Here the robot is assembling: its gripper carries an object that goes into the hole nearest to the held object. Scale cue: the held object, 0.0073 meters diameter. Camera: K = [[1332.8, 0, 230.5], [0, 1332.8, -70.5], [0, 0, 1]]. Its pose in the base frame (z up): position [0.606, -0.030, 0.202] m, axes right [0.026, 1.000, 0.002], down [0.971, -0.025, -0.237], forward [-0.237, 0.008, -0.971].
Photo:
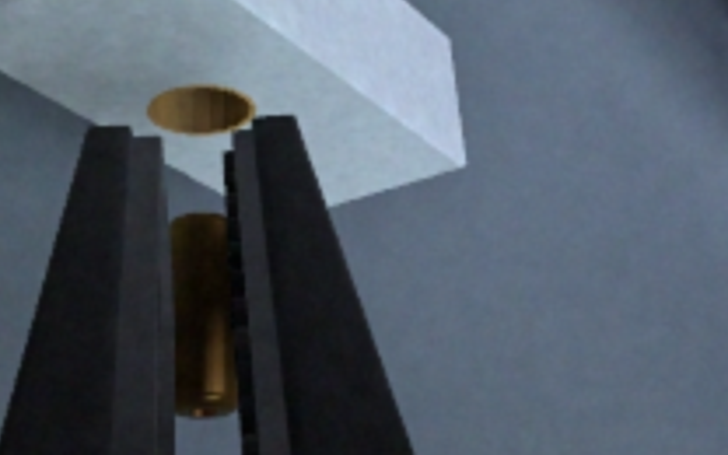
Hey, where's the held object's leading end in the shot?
[202, 220]
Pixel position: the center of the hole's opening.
[201, 111]
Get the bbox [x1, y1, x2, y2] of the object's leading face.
[167, 208, 236, 232]
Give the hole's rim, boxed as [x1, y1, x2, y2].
[152, 87, 250, 132]
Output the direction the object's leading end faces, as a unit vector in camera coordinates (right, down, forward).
[-0.02, -0.85, 0.53]
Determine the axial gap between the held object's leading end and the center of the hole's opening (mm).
15.0
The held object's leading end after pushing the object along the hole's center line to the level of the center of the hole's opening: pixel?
[200, 94]
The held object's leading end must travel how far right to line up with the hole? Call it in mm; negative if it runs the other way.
0.1
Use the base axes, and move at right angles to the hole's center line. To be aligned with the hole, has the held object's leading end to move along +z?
No
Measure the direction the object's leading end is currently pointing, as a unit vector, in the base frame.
[-0.95, 0.01, -0.31]
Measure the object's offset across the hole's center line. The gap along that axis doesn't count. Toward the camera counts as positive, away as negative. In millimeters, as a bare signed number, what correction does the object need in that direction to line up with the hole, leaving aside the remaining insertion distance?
-4.1
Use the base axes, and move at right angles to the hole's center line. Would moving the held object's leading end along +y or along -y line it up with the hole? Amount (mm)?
0.0 mm
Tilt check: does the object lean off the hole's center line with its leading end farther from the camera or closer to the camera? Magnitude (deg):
3° closer
